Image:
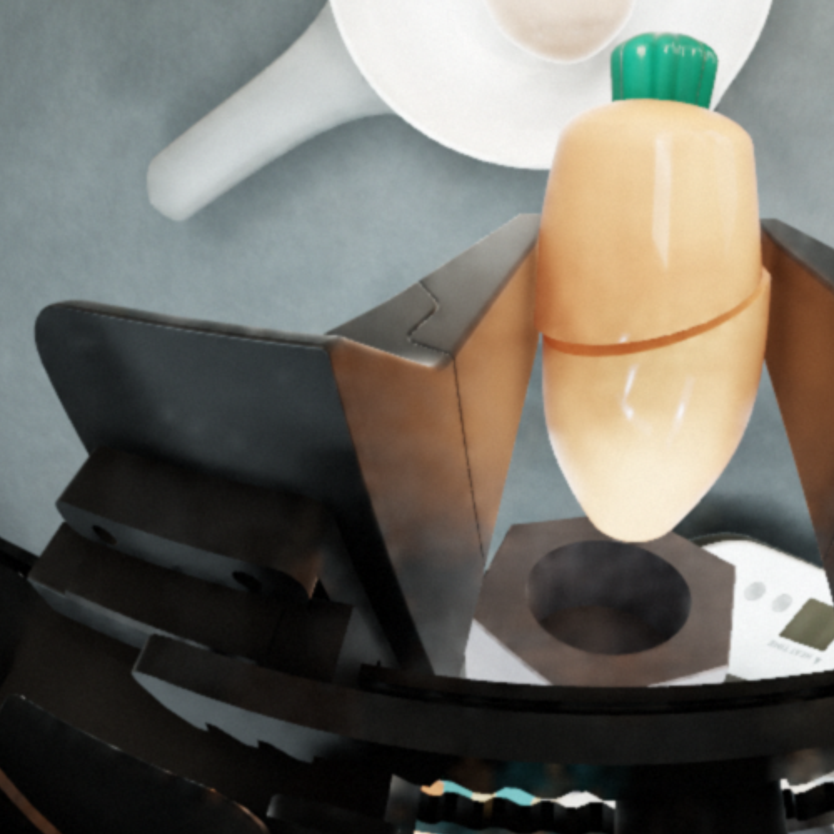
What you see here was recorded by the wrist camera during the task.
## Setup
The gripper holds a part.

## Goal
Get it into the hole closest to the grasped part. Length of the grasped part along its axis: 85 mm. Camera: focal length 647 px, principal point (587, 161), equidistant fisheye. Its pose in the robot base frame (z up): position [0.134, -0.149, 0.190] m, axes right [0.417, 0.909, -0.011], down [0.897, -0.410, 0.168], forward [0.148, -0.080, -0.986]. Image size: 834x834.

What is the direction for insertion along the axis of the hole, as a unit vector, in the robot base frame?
[0.87, -0.49, 0.00]

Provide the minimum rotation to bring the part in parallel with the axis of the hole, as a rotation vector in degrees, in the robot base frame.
[6, 10, 0]

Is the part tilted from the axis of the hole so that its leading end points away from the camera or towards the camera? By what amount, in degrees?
towards, 11.7°

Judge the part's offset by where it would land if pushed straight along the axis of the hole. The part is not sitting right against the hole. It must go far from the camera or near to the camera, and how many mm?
Far from the camera, by 17.2 mm.

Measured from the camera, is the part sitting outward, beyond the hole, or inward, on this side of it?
Inward

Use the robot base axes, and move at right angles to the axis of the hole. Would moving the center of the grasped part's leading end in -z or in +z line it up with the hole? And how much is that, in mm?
-z, 17.4 mm

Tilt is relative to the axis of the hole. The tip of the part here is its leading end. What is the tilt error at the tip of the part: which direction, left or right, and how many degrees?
Right, 1.9°

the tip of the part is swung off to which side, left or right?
right

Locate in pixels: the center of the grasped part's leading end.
(629, 536)

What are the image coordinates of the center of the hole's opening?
(608, 592)

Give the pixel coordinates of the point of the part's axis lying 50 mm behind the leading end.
(657, 254)

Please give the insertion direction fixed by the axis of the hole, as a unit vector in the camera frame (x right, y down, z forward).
[-0.08, 0.98, 0.17]

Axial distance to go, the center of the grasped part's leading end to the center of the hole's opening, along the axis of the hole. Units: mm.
34.4 mm

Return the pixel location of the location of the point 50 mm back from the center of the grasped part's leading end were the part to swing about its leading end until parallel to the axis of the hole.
(667, 270)

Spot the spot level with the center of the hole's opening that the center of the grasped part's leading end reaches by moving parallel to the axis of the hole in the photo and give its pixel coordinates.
(610, 650)

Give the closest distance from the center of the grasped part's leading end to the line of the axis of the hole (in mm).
17.4 mm
